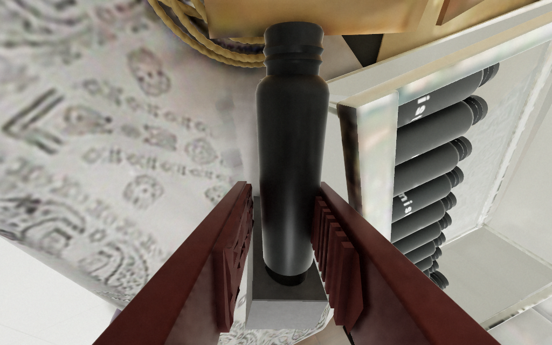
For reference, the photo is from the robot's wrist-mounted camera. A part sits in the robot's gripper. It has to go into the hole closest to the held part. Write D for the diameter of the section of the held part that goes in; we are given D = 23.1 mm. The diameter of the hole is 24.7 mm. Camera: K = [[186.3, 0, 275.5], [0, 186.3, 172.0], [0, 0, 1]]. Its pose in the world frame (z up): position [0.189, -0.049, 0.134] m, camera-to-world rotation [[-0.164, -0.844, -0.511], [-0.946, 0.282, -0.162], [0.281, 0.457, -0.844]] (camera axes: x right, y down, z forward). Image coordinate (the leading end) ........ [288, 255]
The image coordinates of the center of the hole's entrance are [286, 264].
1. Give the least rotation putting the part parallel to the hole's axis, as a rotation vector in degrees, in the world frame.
[-2, -4, -11]
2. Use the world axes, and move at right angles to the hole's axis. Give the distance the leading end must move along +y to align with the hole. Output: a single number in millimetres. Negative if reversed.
-6.0
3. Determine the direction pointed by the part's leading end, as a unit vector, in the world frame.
[-0.98, 0.19, 0.08]
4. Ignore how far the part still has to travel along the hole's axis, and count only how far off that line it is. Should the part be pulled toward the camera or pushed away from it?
pushed
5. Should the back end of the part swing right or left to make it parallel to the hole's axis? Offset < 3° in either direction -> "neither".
right
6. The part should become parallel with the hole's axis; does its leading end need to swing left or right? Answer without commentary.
left
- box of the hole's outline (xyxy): [264, 246, 307, 286]
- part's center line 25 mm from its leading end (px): [289, 211]
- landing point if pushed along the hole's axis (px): [279, 280]
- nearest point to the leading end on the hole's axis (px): [294, 240]
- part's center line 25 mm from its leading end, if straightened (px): [302, 212]
